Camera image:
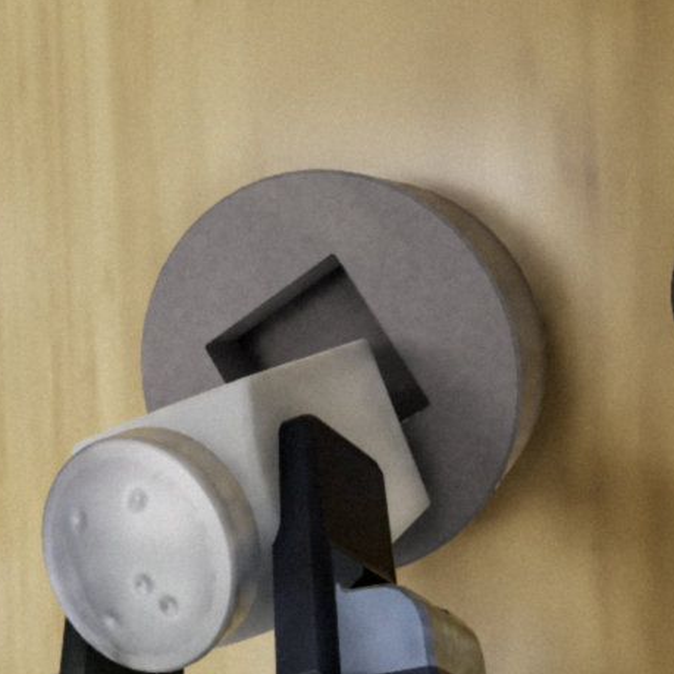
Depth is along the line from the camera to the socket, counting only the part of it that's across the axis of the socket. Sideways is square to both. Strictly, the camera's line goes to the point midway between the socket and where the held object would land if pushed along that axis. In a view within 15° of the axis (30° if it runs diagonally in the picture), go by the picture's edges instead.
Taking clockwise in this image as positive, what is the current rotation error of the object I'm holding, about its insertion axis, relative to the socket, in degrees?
+12°
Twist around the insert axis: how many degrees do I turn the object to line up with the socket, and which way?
12°, counterclockwise
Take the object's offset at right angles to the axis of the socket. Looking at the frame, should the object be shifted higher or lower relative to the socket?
Higher
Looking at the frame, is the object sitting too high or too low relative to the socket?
Too low
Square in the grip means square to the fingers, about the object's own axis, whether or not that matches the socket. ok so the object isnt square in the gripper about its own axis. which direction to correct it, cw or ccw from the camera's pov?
ccw
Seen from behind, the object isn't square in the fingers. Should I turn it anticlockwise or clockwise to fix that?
anticlockwise
